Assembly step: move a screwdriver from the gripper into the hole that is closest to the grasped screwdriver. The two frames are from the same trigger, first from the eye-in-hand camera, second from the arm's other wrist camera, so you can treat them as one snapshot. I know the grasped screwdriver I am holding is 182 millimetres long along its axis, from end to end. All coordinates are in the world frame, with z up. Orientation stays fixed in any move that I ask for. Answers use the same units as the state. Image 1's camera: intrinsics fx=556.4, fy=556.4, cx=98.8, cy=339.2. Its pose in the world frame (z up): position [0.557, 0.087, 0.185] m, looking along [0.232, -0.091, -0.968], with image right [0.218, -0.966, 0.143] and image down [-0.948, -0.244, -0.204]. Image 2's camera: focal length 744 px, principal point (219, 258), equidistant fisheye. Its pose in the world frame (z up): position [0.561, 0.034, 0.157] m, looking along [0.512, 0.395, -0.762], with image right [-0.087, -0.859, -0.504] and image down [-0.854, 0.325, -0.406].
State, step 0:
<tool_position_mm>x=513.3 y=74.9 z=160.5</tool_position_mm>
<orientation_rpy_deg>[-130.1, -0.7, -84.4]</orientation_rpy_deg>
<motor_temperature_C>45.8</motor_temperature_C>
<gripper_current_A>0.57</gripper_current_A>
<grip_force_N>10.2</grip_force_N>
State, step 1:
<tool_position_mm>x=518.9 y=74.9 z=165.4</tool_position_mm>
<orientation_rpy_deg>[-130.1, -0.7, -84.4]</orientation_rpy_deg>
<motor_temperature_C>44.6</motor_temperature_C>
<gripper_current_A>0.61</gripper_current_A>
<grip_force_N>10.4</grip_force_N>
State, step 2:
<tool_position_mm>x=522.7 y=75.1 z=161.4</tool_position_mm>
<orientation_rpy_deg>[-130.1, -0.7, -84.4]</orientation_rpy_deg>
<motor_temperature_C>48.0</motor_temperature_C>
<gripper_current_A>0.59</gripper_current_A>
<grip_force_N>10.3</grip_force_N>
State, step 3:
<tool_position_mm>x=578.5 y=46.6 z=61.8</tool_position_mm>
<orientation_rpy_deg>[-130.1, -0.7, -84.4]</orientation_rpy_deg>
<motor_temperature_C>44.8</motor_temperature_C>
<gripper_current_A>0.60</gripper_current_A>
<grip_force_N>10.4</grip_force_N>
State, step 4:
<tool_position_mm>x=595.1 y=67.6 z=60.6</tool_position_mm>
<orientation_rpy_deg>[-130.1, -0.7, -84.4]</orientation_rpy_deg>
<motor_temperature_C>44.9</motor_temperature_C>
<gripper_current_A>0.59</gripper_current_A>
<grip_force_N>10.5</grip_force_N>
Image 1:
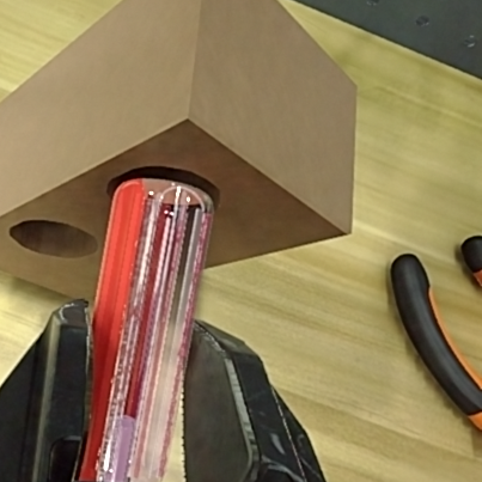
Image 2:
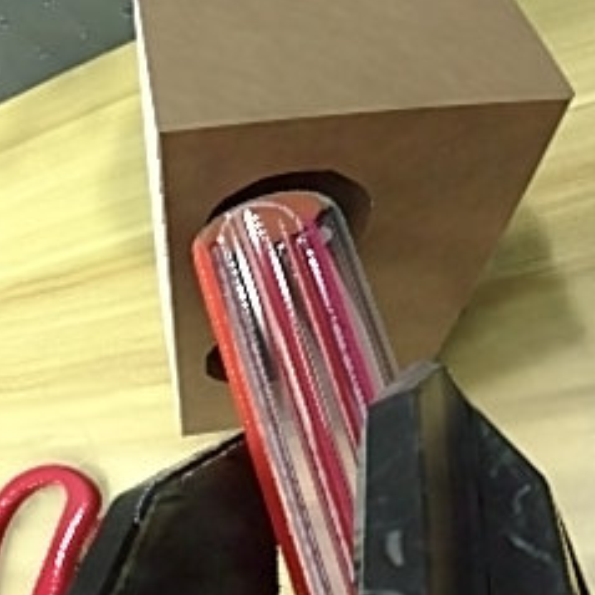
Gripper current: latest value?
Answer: 0.59 A

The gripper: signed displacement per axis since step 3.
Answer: x=16.6 y=21.0 z=-1.2

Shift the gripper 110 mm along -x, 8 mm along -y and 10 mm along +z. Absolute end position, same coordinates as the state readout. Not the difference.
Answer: x=485.1 y=59.6 z=70.6

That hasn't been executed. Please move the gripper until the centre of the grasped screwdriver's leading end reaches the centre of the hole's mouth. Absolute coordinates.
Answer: x=597.6 y=66.6 z=52.7
